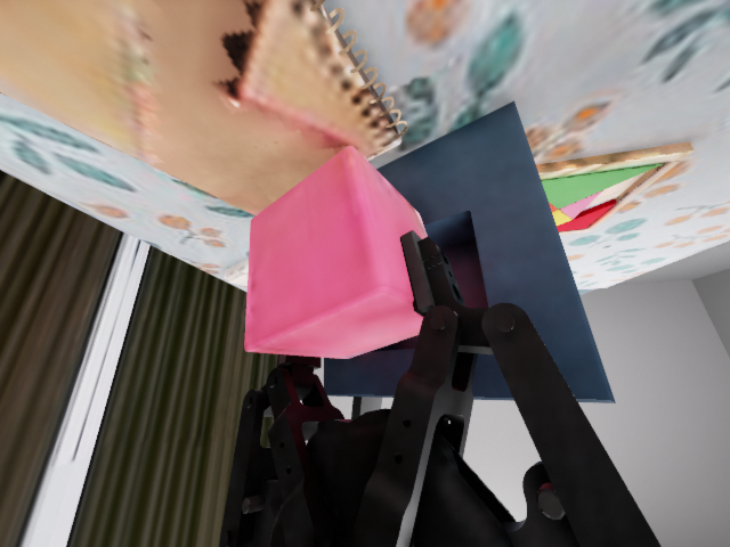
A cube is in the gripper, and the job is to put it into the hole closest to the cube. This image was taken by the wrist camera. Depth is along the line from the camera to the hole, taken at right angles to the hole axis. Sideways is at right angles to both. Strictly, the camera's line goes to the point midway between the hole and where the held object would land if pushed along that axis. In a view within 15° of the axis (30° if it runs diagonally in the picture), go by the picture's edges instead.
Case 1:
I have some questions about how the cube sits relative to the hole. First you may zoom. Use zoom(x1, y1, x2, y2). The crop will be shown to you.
zoom(210, 50, 570, 410)
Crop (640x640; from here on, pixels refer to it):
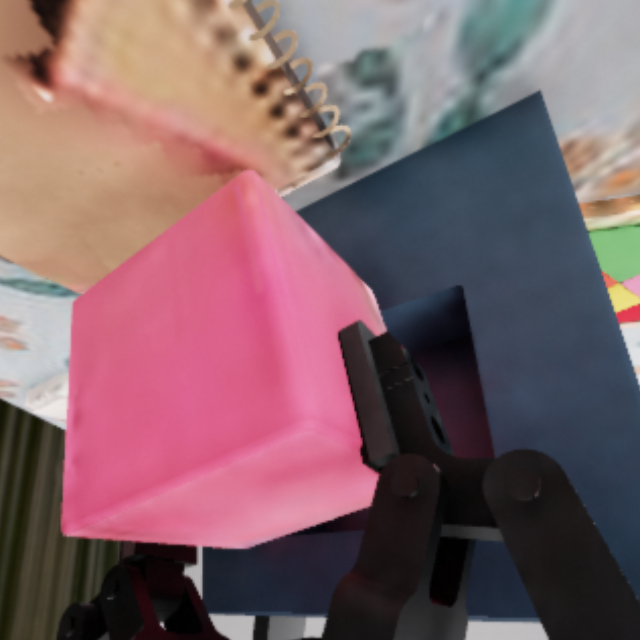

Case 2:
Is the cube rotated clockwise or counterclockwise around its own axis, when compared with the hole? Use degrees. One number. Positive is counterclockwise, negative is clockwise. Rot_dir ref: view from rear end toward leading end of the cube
12

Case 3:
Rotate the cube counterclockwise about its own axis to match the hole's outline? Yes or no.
No

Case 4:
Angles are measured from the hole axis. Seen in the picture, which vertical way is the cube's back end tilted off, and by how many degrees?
Up, 2°

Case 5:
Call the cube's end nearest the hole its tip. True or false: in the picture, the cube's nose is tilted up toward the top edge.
False

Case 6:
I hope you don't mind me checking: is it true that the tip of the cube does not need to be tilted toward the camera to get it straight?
Yes

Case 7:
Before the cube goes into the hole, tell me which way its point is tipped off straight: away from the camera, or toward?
Toward

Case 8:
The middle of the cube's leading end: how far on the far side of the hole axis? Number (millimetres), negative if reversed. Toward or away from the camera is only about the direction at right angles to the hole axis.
17

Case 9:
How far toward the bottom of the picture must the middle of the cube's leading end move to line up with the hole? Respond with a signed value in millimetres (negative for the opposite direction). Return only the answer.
-10
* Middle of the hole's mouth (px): (364, 415)
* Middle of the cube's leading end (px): (309, 419)
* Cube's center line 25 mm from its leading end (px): (268, 397)
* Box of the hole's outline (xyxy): [268, 284, 510, 537]
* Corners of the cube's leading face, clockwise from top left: (218, 377), (372, 290), (445, 481), (243, 550)
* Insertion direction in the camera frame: [0.55, 0.27, 0.79]
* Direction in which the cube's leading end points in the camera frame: [0.56, 0.31, 0.77]
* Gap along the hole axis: 2 mm
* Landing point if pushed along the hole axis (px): (312, 420)
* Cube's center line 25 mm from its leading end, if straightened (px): (268, 400)
